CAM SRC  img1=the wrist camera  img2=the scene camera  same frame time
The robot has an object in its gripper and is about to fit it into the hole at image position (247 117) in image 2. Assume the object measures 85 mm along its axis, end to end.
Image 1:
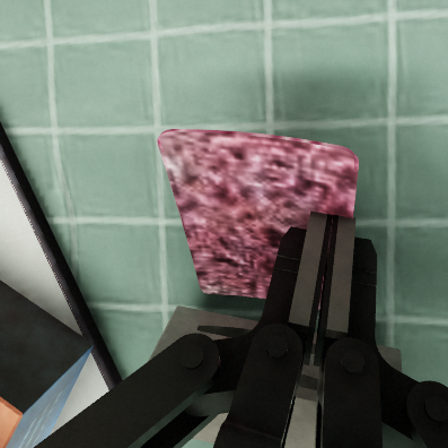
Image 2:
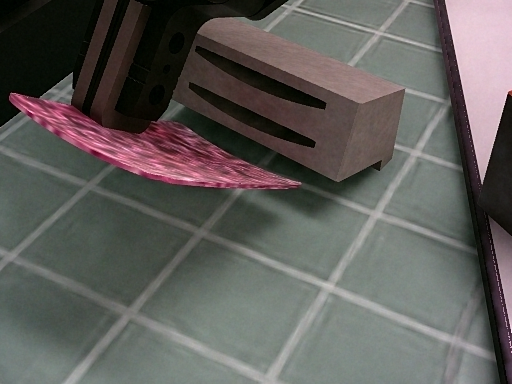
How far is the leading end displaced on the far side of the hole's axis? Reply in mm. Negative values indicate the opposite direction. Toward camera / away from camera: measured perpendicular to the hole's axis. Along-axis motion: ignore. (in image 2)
5
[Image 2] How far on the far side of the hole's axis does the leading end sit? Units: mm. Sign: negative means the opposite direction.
5
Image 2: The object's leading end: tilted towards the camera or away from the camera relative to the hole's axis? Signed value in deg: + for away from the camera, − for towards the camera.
13.6
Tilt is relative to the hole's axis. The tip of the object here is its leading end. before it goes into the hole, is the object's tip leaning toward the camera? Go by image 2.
no
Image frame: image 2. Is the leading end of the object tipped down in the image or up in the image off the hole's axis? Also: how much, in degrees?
12.8° down
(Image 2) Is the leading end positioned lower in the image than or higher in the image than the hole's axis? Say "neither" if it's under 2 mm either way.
Lower
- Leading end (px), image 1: (270, 301)
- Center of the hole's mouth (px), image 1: (272, 339)
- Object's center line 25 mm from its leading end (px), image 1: (267, 265)
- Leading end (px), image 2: (238, 156)
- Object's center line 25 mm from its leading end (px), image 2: (202, 152)
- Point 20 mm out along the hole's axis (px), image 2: (212, 128)
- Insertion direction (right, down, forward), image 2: [0.58, -0.26, 0.77]
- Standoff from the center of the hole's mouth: 6 mm
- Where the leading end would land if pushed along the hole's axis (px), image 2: (248, 152)
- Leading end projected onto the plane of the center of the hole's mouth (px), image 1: (270, 312)
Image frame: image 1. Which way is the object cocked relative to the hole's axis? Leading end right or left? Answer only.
Right
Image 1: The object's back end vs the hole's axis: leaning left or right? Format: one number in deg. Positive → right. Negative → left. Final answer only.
-4.9
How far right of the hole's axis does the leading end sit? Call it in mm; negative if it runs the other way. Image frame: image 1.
-2
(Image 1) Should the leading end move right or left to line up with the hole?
Right
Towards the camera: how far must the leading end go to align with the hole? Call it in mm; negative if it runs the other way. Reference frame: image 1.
13
